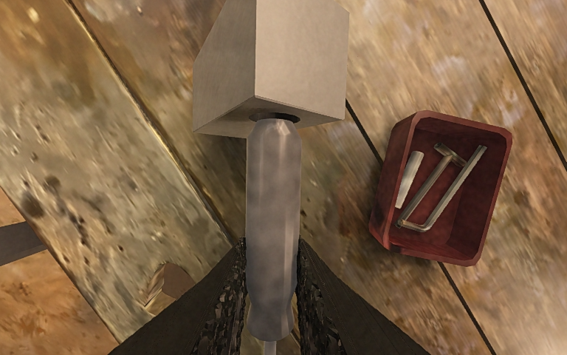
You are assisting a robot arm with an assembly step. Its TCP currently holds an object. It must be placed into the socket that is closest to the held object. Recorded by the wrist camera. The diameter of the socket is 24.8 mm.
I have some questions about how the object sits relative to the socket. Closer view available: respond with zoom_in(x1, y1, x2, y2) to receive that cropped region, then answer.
zoom_in(110, 45, 420, 355)
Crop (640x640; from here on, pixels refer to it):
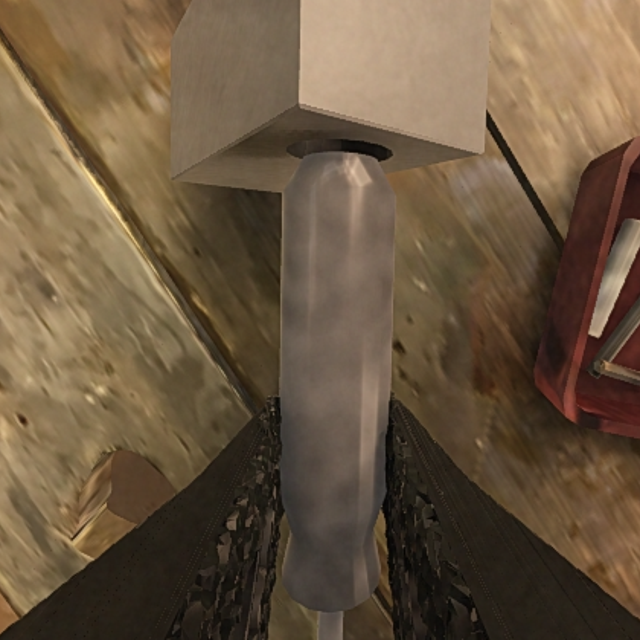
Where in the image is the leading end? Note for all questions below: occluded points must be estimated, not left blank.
(340, 156)
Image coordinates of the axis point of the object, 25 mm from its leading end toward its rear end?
(338, 275)
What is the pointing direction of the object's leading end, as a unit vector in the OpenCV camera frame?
[0.02, -1.00, -0.06]
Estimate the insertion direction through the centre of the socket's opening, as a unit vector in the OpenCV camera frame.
[0.03, -1.00, -0.06]
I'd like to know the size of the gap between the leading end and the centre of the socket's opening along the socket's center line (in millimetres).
3.0
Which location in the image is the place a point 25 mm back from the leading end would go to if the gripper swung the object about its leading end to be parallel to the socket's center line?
(337, 275)
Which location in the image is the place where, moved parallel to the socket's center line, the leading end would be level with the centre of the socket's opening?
(340, 141)
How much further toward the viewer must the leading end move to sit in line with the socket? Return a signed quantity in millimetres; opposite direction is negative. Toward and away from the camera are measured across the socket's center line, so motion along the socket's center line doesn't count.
-10.5
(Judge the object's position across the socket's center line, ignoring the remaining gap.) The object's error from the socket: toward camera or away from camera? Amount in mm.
Toward camera, 10.5 mm.
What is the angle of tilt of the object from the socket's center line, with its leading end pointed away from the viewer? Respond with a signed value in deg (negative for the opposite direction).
0
